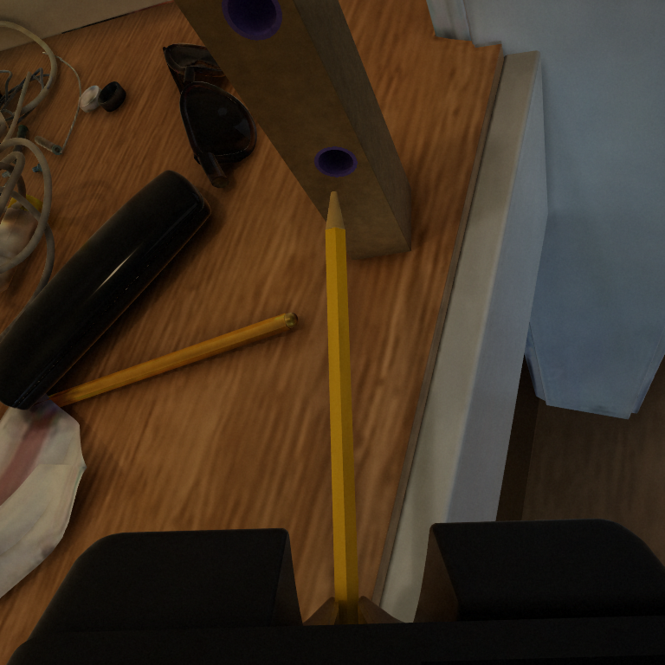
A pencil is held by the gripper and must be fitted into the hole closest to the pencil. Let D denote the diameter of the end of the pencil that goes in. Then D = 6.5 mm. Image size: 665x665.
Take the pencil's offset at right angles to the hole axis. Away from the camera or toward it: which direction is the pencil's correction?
Toward the camera.

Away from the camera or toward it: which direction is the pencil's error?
Away from the camera.

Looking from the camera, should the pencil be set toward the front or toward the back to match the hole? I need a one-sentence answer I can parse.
It should be set toward the front.

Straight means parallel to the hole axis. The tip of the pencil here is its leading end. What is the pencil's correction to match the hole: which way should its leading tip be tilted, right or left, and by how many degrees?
Right, 6 degrees

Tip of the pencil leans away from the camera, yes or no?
No

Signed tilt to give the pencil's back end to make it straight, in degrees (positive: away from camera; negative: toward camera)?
-9°

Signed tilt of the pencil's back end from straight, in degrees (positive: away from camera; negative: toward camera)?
+9°
